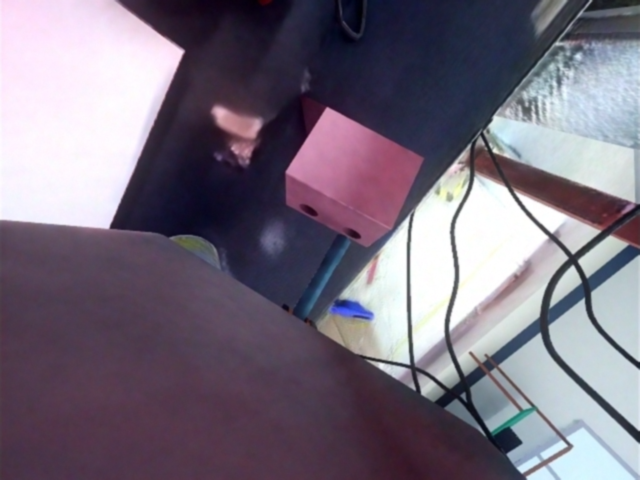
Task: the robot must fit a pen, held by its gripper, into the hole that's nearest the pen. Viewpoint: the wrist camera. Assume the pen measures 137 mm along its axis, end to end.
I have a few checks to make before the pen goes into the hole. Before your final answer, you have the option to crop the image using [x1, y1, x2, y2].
[280, 190, 380, 290]
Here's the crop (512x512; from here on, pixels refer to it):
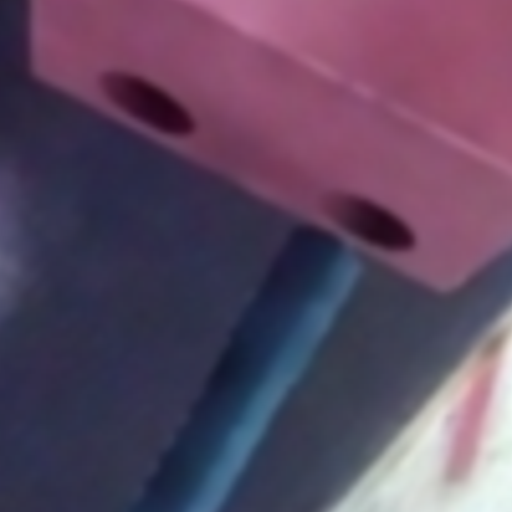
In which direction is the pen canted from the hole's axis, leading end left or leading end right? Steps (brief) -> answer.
Leading end at [329, 243]
30 mm back along its center line: [223, 423]
If it were straight, that would be at [233, 432]
The difference has a component of 12.3 px left
At about 7.55 px/mm, that's 12.3 / 7.55 = 1.6 mm
Its tail end leans asin(1.6 / 30) = 3° that way, so its leading end points right
Final answer: right
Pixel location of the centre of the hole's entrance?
[365, 221]
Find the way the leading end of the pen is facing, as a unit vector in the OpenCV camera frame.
[0.50, -0.79, 0.35]
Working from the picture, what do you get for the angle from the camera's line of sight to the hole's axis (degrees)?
70°
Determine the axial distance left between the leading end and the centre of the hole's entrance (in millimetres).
5.4 mm
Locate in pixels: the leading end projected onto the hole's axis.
[349, 253]
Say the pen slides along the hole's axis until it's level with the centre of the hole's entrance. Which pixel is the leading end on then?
[346, 211]
